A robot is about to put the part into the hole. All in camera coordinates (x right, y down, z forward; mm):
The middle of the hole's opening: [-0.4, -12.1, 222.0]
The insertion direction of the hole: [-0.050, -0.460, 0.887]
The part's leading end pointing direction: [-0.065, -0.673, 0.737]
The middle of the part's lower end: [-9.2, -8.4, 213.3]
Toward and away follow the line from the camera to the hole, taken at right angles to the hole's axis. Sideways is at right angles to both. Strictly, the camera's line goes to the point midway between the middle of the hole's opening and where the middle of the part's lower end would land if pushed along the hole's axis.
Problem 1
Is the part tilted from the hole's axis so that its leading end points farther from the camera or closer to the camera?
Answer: closer
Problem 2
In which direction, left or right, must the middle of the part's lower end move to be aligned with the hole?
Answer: right
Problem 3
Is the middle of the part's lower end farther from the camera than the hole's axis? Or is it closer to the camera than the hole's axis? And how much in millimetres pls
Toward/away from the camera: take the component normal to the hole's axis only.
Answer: closer, 1.2 mm
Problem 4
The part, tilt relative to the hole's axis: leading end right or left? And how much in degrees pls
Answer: 0 degrees
